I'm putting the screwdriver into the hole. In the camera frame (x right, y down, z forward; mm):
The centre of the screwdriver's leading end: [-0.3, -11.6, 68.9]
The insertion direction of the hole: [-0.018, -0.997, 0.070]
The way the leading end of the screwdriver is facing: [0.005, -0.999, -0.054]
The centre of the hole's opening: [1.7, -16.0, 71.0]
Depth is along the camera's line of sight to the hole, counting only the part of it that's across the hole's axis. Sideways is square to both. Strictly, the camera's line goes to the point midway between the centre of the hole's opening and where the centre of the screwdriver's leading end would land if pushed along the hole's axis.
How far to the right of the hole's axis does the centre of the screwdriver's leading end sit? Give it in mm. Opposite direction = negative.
-2.1
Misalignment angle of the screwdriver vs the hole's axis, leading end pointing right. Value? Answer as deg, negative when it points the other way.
1
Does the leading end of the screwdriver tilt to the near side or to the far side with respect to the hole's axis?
near side
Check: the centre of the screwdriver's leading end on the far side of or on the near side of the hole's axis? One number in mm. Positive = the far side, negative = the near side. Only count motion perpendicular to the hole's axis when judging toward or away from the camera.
-1.8
